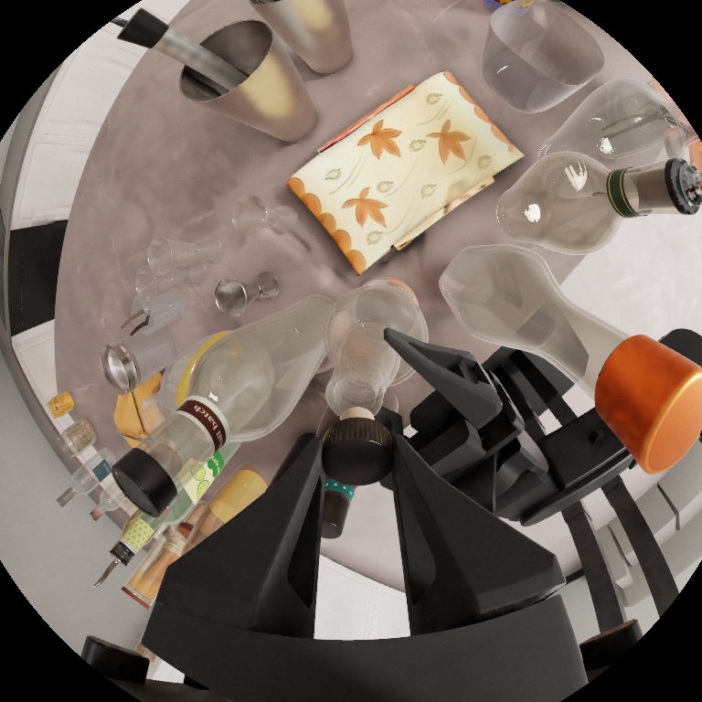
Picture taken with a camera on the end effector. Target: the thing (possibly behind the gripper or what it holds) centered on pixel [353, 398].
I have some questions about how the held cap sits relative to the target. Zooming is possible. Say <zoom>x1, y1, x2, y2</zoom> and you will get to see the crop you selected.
<zoom>300, 370, 430, 500</zoom>
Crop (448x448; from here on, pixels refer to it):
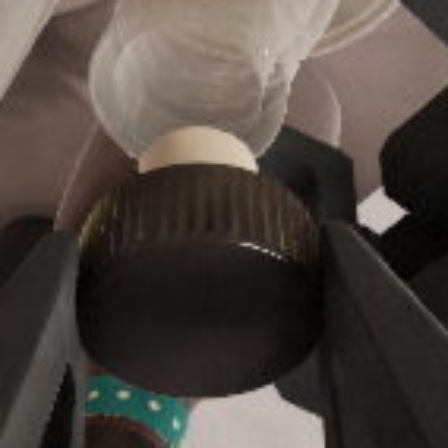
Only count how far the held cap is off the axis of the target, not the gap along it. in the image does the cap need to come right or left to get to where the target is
left
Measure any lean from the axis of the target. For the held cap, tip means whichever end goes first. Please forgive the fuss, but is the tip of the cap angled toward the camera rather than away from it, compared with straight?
Yes
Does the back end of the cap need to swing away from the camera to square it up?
No
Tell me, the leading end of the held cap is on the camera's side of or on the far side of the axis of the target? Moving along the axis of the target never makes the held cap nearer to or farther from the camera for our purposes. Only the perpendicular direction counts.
camera's side
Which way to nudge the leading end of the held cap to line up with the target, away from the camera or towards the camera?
away
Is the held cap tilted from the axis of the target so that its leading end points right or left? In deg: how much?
12.0 deg left
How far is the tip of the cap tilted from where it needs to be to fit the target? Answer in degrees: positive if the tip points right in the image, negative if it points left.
-12.0°
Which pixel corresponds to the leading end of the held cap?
[196, 168]
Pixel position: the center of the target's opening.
[184, 96]
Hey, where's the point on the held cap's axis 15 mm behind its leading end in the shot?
[198, 250]
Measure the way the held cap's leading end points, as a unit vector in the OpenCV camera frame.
[0.00, -0.44, 0.90]
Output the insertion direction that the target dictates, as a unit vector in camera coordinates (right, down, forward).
[0.19, -0.35, 0.92]
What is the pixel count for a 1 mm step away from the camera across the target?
5.7
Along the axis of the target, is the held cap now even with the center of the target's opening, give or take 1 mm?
no
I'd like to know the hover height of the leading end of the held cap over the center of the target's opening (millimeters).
19.2
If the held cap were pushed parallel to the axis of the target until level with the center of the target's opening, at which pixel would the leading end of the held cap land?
[219, 95]
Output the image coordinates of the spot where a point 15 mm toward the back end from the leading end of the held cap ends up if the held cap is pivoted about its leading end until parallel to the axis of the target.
[174, 239]
